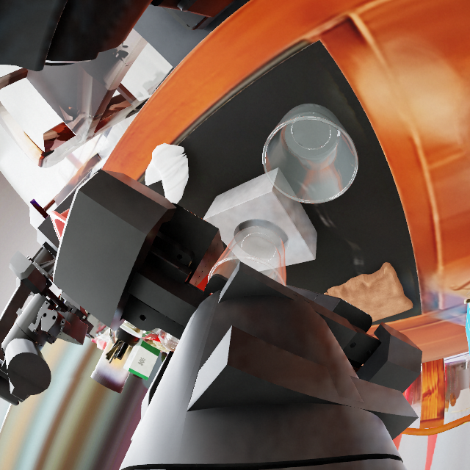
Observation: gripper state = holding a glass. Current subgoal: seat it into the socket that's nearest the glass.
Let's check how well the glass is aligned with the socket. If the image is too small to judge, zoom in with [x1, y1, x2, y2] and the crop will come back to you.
[200, 170, 320, 290]
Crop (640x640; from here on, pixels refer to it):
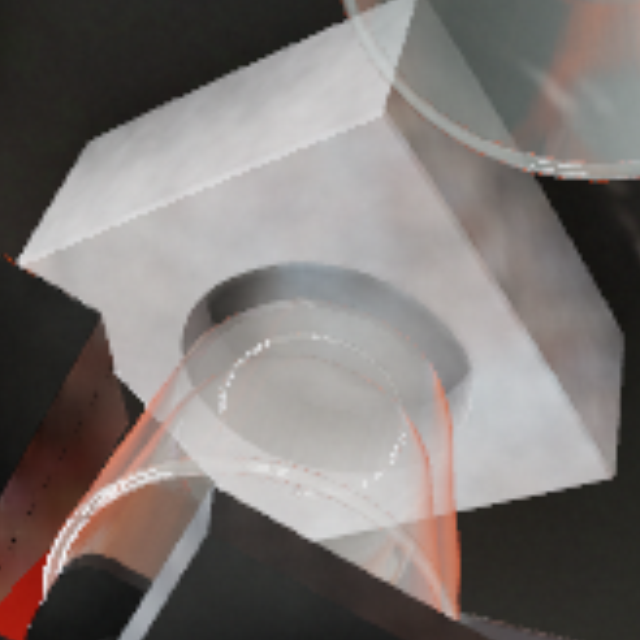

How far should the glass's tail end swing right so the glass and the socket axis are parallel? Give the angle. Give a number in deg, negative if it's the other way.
0

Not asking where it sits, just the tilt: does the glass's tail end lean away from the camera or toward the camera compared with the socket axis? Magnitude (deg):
toward, 18 deg

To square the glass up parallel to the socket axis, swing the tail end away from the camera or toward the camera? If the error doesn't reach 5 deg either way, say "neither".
away

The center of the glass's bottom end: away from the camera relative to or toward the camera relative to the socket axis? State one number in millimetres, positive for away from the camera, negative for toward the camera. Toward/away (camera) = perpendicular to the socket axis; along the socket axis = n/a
+1

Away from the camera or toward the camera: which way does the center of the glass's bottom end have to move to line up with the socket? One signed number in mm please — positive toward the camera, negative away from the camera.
+1

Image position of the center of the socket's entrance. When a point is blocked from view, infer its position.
(325, 375)

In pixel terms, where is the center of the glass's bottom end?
(311, 415)

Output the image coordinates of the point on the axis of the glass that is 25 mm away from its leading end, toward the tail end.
(287, 499)

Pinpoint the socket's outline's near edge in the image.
(357, 268)

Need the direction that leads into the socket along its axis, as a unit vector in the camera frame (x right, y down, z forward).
[0.29, -0.69, 0.66]

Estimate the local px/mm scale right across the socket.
5.8

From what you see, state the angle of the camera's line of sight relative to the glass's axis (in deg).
32 deg

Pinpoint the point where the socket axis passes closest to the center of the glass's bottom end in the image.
(314, 411)

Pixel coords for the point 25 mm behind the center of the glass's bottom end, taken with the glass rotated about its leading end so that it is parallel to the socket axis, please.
(275, 533)

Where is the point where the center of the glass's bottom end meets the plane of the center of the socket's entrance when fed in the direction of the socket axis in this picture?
(322, 380)

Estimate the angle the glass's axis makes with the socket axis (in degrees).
18 deg
